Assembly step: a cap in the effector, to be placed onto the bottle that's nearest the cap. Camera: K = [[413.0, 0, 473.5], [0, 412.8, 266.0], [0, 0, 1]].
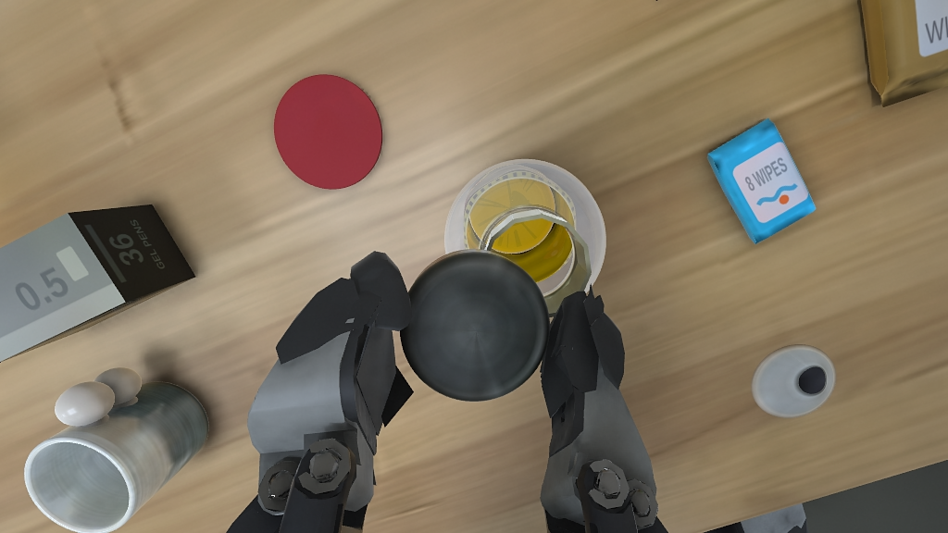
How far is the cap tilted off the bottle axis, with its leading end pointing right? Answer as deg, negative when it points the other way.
-6
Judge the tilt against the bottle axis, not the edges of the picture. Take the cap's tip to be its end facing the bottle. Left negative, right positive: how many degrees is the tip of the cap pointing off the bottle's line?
-6°
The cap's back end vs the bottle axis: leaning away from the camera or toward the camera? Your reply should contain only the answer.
Toward
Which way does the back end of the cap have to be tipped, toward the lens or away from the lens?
Away from the lens
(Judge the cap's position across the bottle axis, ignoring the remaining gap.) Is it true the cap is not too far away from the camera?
No
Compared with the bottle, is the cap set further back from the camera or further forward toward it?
Further back
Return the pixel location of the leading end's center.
x=472, y=315
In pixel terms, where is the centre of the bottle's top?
x=536, y=268
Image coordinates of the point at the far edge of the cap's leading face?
x=479, y=380
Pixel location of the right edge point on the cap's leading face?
x=539, y=309
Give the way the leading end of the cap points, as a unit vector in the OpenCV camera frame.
[-0.05, -0.09, 1.00]
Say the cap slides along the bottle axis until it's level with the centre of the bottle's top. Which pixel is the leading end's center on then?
x=474, y=304
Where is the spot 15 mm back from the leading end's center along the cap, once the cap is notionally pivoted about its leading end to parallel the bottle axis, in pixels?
x=469, y=334
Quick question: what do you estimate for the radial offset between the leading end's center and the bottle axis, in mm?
23.7 mm
